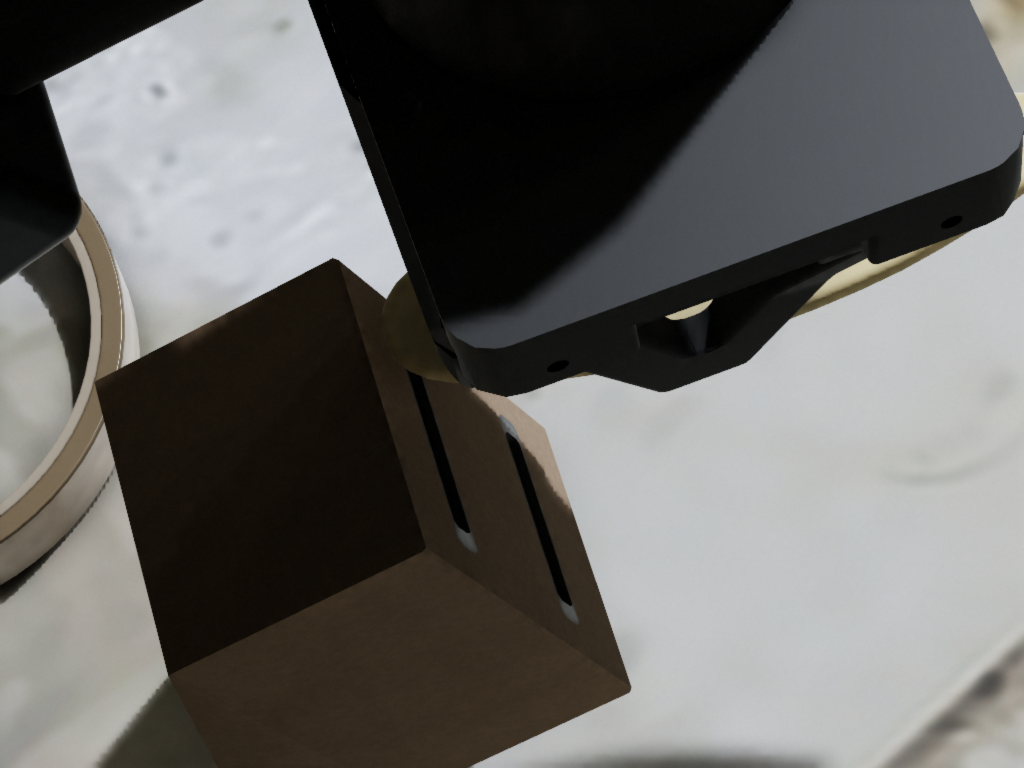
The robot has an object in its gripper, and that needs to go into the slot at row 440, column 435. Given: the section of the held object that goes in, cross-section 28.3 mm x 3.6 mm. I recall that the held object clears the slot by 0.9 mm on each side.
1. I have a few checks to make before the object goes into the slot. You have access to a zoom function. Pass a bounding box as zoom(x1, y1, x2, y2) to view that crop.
zoom(120, 60, 720, 660)
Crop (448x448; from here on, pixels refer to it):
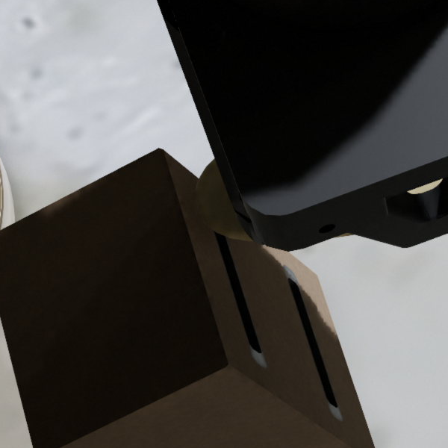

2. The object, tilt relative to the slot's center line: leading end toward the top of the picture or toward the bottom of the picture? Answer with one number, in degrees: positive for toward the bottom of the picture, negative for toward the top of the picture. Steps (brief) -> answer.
Leading end at [198, 208]
10 mm back along its center line: [249, 192]
If it were straight, that would be at [244, 185]
The difference has a component of 8.3 px toward the bottom of the picture
At about 5.36 px/mm, that's 8.3 / 5.36 = 1.5 mm
Its rear end leans asin(1.5 / 10) = 9° that way, so its leading end points toward the top of the picture
Final answer: -9

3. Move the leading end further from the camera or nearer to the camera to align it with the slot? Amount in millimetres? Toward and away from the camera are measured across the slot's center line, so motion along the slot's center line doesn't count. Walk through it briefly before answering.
Leading end at [198, 208], slot at [235, 284]
Gap along the axis ≈ 2.7 mm
Pushed straight in, it lands at [186, 214]
Its miss has a component of 12.5 px nearer to the camera
Scale that way ≈ 1.51 px/mm
Offset = 12.5 / 1.51 = 8.3 mm
Final answer: 8.3 mm further

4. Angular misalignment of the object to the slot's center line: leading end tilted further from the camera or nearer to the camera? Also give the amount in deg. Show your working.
If it were straight, the object would be seen about 74° from end-on
It's seen about 93° from end-on
Its rear end leans 93 - 74 = 19° further from the camera, so its leading end points nearer to the camera
Final answer: 19 degrees nearer

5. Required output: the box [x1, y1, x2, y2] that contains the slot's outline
[208, 213, 262, 355]

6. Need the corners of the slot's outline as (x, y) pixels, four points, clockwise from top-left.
[208, 213], [221, 223], [262, 355], [250, 347]

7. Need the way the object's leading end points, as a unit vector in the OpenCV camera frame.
[-0.95, 0.31, -0.08]

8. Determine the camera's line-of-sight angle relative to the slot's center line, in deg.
74

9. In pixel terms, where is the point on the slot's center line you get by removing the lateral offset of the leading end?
[247, 278]
